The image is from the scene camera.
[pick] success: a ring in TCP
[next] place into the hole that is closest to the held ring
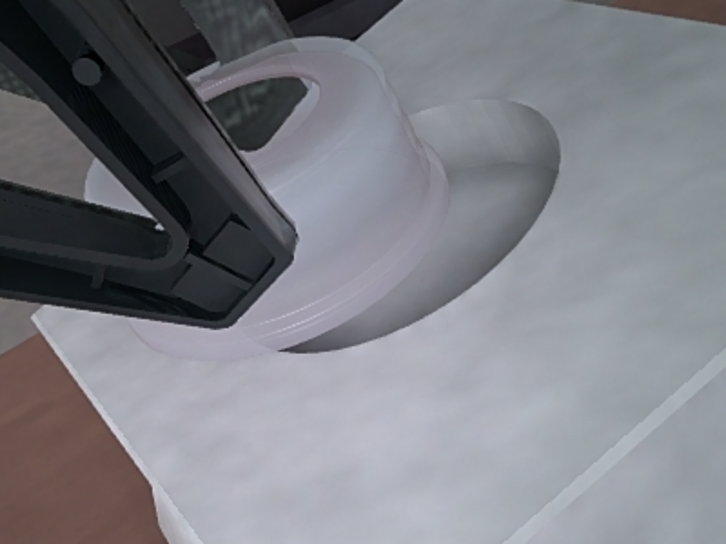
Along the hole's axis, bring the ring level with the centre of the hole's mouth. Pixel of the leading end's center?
(301, 270)
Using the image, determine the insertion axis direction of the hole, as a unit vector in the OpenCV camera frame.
[0.53, 0.64, 0.56]
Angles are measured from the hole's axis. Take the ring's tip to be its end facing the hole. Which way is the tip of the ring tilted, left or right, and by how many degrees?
Left, 8 degrees
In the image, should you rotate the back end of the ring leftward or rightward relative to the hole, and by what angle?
Leftward, 8°
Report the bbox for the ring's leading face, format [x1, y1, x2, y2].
[127, 141, 450, 363]
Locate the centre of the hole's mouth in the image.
(384, 219)
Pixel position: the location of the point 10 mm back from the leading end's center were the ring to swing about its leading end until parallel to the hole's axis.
(241, 185)
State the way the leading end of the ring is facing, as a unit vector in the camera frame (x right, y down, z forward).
[0.39, 0.70, 0.60]
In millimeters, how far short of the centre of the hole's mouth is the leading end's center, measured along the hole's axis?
4.9 mm
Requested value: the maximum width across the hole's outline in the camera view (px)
372
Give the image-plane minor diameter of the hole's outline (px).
186
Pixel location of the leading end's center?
(282, 243)
